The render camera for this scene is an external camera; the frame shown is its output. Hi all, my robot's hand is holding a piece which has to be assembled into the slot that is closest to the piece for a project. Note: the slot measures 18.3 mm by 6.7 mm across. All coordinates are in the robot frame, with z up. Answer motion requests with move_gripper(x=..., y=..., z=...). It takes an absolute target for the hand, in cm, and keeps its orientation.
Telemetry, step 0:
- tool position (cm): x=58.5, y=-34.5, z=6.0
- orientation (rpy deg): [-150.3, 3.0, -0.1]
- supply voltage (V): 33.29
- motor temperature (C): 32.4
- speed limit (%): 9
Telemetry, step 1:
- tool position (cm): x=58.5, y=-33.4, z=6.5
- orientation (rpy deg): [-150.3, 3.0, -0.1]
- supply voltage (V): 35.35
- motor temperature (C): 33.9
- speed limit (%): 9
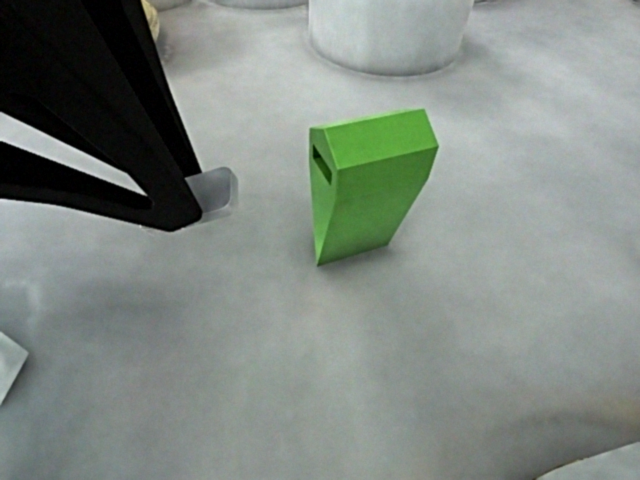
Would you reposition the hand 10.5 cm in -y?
move_gripper(x=58.5, y=-43.9, z=6.5)
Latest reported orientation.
[-150.3, 3.0, -0.1]
